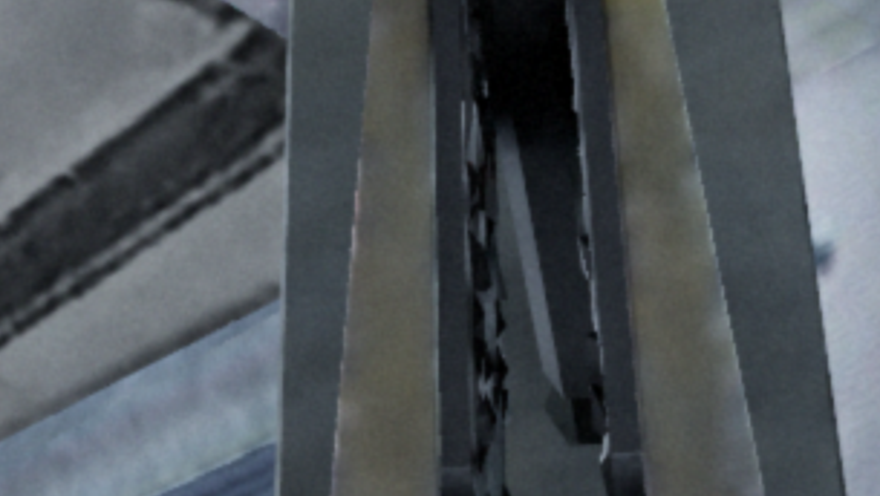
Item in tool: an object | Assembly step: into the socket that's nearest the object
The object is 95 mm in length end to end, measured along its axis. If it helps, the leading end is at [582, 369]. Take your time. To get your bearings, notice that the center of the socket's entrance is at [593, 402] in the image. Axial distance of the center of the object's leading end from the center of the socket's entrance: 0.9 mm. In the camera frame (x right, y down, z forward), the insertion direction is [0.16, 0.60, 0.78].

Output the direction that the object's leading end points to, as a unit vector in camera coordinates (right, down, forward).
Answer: [0.17, 0.58, 0.79]

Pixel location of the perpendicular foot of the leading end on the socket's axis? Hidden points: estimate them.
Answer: [592, 398]

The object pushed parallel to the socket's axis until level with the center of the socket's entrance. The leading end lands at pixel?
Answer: [583, 373]

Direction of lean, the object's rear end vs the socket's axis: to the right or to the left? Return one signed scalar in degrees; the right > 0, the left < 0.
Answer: 0

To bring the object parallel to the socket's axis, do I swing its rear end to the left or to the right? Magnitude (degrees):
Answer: 0°

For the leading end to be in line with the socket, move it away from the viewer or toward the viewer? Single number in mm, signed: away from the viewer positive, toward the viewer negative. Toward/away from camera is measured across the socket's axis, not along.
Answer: -3

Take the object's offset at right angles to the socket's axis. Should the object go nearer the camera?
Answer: Yes

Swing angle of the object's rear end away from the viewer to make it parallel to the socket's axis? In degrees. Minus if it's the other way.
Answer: 1

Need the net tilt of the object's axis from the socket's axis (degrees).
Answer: 1°
